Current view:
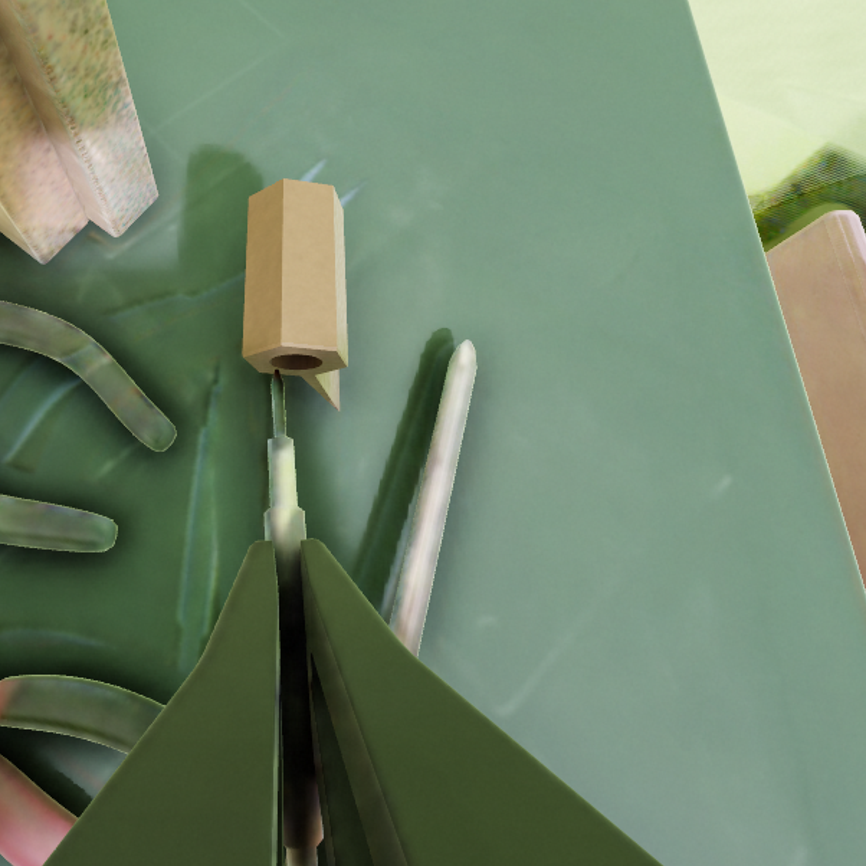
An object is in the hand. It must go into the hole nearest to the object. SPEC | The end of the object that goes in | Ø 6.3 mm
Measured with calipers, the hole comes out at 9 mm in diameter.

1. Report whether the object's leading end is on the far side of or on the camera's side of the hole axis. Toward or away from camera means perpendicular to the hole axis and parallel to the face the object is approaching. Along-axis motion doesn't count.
Far side

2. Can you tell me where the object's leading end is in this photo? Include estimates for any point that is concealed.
x=276, y=369

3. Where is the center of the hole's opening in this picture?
x=296, y=362

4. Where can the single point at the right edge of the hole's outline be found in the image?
x=323, y=362

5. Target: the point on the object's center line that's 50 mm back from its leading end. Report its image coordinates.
x=294, y=720

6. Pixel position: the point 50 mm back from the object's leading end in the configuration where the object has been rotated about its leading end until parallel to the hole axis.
x=270, y=719

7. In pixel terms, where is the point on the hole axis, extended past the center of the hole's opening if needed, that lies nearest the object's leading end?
x=296, y=364

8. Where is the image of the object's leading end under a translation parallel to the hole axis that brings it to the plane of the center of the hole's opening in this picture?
x=276, y=367

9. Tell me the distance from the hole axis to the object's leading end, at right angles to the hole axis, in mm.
5 mm
